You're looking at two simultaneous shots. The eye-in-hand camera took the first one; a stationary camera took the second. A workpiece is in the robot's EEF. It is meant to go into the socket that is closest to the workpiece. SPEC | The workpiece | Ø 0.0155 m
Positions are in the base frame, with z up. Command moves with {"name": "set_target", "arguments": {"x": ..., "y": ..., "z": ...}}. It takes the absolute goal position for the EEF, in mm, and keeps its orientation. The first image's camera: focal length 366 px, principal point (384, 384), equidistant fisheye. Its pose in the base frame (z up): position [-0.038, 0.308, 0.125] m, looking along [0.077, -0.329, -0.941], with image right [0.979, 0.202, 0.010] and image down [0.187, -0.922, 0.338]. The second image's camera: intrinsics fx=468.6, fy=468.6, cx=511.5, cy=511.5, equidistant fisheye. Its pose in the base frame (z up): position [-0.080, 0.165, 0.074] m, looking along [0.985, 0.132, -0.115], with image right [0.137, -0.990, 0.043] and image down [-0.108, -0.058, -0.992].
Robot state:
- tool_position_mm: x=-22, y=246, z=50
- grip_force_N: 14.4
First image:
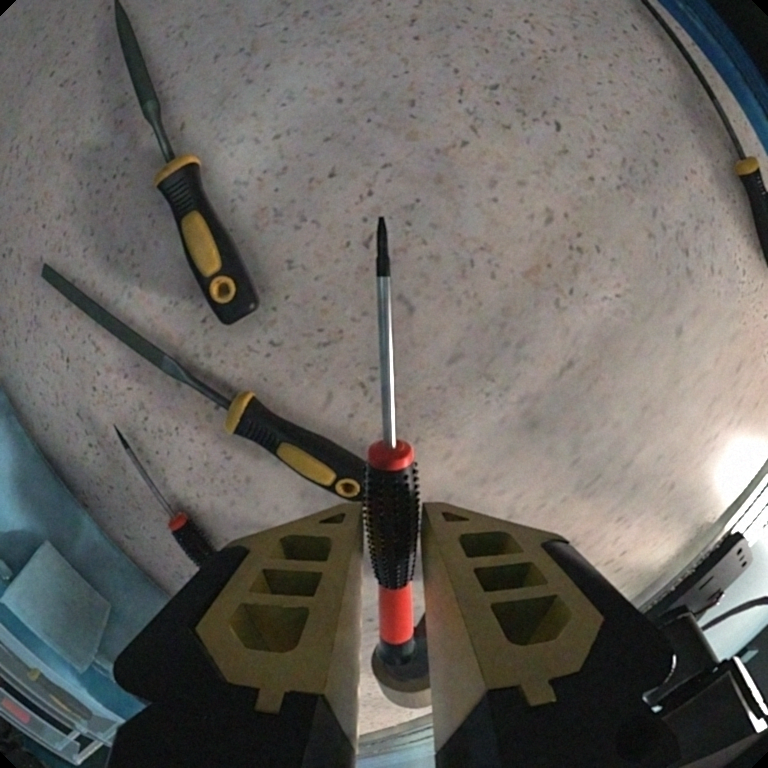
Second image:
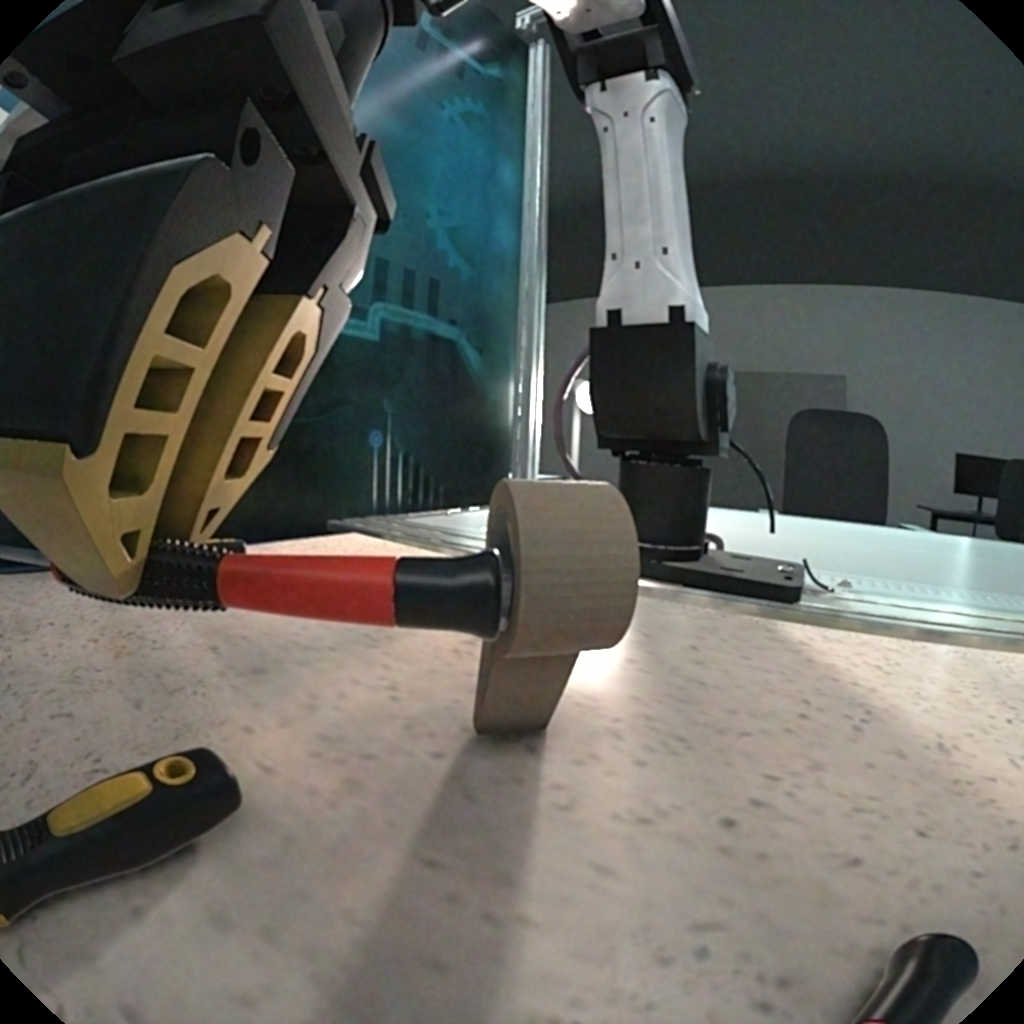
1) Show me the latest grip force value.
14.4 N

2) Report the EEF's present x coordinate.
-22 mm
